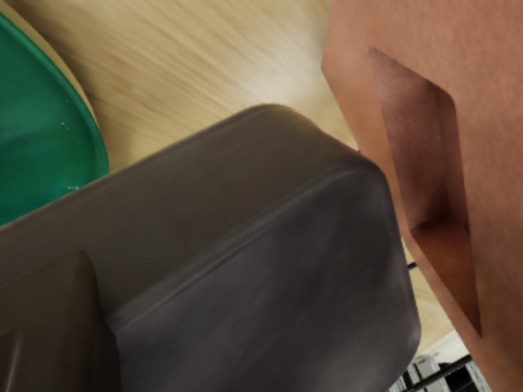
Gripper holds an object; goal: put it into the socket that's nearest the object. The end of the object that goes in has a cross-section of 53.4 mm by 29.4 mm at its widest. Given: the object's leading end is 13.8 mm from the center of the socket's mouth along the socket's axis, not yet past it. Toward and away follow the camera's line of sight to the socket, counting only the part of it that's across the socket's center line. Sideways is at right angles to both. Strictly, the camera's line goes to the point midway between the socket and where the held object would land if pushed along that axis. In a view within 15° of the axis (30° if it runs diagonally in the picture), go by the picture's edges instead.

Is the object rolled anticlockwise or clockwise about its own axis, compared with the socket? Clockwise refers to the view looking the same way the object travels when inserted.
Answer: Clockwise
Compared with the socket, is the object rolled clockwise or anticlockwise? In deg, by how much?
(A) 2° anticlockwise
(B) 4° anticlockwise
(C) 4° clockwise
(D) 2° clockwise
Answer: D
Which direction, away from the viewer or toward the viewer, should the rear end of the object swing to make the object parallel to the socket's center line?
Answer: Away
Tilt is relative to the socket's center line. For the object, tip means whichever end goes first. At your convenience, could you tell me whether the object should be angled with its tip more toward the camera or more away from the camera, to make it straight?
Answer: Toward
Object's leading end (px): [363, 221]
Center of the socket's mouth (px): [423, 192]
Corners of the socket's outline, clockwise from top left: [365, 43], [458, 91], [483, 346], [409, 232]
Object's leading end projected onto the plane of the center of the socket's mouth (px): [424, 194]
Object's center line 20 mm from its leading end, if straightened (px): [265, 263]
